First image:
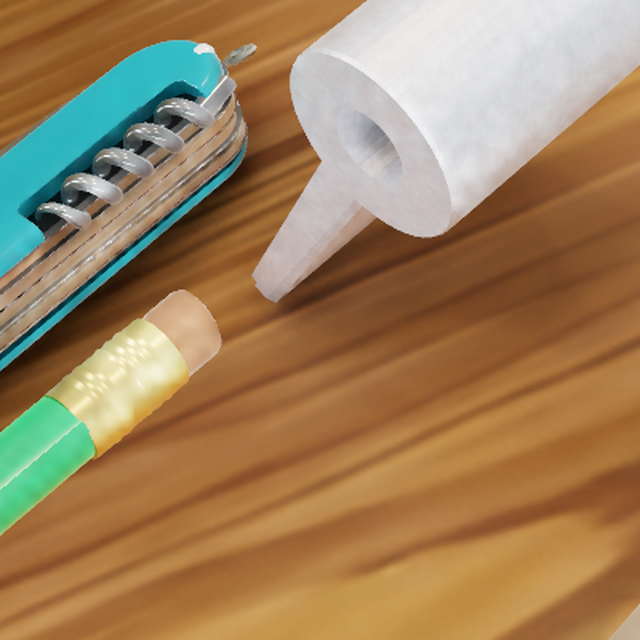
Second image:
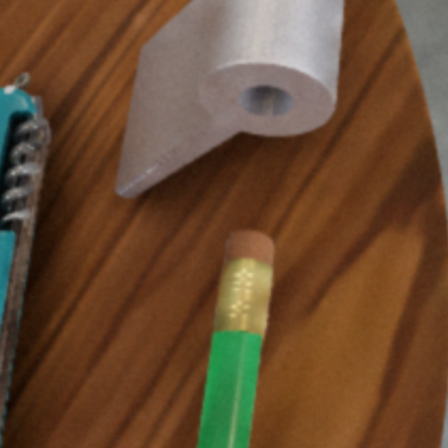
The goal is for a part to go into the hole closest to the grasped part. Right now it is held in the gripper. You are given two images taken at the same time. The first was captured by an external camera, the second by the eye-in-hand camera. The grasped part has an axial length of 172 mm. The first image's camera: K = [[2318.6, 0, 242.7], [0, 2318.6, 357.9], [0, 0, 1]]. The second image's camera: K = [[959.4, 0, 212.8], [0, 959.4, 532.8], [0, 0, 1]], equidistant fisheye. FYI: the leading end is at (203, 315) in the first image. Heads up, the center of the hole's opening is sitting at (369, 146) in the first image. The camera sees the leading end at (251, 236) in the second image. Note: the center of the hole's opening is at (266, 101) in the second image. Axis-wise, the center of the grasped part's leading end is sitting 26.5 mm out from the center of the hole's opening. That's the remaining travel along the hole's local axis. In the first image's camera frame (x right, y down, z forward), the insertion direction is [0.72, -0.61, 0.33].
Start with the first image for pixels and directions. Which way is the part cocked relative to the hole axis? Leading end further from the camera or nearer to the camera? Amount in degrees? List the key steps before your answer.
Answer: If it were straight, the part would be seen about 71° from end-on
It's seen about 72° from end-on
Its rear end leans 72 - 71 = 1° further from the camera, so its leading end points nearer to the camera
Final answer: nearer, 1°
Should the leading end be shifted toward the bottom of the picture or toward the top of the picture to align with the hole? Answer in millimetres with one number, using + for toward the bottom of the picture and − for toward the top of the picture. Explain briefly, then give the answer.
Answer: Leading end at (203, 315), hole at (369, 146)
Gap along the axis ≈ 26.5 mm
Pushed straight in, it lands at (375, 170)
Its miss has a component of 22.8 px toward the bottom of the picture
Scale that way ≈ 9.04 px/mm
Offset = 22.8 / 9.04 = 2.5 mm
Final answer: -2.5
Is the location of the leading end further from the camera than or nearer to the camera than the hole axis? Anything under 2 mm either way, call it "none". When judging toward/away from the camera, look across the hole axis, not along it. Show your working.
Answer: The first image: leading end at (203, 315), hole at (369, 146)
The second image: leading end at (251, 236), hole at (266, 101)
Let g be the gap along the axis, d the offset away from the first image's camera, and s the offset downward in the first image
s ≈ 2.5 mm
In the first image it looks 25.1 mm out along the axis: 0.91 g + 0.42 d = 25.1
In the second image it looks 0.3 mm across the axis (right is positive): -0.62 d + 0.79 s = 0.3
Solving: g = 26.3 mm, d = 2.7 mm
Final answer: further
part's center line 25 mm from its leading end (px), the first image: (29, 462)
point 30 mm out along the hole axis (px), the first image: (170, 311)
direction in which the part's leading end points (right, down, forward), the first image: [0.72, -0.62, 0.32]
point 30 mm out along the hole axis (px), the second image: (248, 245)
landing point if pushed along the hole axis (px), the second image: (266, 112)
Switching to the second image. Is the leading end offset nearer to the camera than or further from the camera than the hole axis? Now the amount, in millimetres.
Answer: further, 3.7 mm
